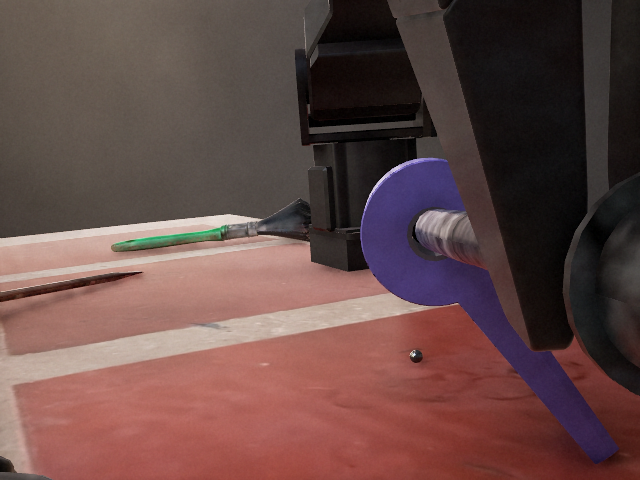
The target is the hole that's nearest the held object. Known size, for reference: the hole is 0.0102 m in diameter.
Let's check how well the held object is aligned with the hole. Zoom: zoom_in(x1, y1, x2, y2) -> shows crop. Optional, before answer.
zoom_in(360, 160, 480, 280)
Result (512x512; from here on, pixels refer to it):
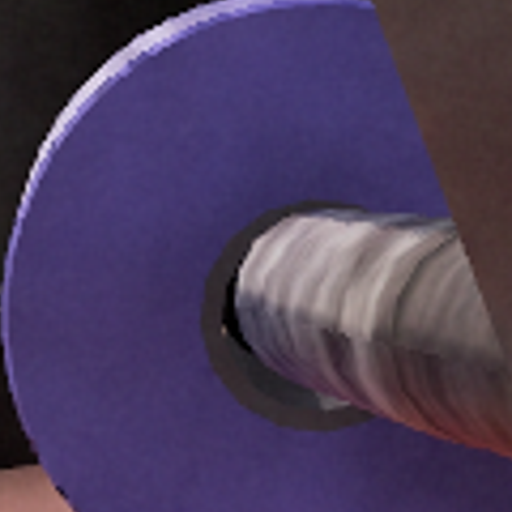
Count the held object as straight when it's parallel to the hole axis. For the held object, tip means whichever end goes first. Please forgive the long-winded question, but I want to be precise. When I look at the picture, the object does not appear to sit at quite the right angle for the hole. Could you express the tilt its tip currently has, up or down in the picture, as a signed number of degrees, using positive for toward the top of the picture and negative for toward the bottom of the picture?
-4°
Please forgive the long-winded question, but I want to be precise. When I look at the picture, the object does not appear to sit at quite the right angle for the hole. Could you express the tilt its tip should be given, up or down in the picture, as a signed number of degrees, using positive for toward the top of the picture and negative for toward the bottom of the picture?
+4°
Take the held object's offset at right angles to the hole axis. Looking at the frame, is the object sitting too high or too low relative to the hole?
Too high
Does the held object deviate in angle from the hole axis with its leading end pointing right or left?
left
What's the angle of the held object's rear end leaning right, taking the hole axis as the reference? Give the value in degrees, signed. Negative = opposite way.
6
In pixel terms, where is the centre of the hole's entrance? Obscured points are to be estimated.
(318, 316)
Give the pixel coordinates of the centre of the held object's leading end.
(318, 296)
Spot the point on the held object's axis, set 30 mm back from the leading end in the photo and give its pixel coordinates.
(443, 323)
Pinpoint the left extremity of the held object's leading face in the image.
(231, 296)
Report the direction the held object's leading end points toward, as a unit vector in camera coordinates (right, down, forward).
[-0.02, -0.05, 1.00]
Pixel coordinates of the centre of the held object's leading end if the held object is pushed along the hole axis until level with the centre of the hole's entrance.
(312, 286)
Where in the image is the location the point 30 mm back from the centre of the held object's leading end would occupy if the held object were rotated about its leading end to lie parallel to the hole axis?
(365, 373)
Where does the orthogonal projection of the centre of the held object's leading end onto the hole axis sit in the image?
(324, 327)
